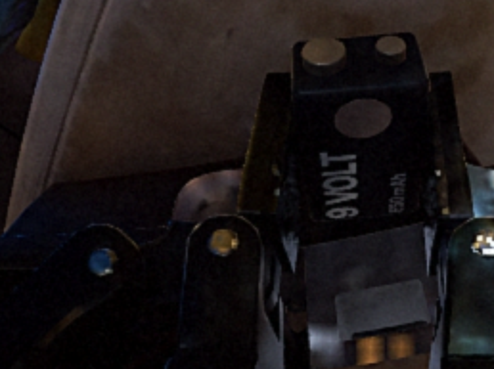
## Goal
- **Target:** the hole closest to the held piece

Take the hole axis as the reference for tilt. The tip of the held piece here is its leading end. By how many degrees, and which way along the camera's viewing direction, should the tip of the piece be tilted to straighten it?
9° toward the camera
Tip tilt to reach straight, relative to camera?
9° toward the camera.
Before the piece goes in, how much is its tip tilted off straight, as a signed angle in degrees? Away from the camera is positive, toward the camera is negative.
+9°
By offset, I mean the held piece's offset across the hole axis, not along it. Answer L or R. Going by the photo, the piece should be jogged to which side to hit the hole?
L
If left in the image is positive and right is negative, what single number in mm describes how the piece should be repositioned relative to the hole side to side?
+3 mm
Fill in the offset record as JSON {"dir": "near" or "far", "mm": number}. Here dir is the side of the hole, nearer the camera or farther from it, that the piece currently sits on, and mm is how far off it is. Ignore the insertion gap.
{"dir": "far", "mm": 6}
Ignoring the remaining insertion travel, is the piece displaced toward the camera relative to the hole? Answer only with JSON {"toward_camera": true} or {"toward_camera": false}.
{"toward_camera": false}
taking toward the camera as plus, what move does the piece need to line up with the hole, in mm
+6 mm
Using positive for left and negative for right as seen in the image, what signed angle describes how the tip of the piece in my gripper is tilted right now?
6°
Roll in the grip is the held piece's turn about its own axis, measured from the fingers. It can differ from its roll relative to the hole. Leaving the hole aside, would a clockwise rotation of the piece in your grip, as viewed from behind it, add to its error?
No
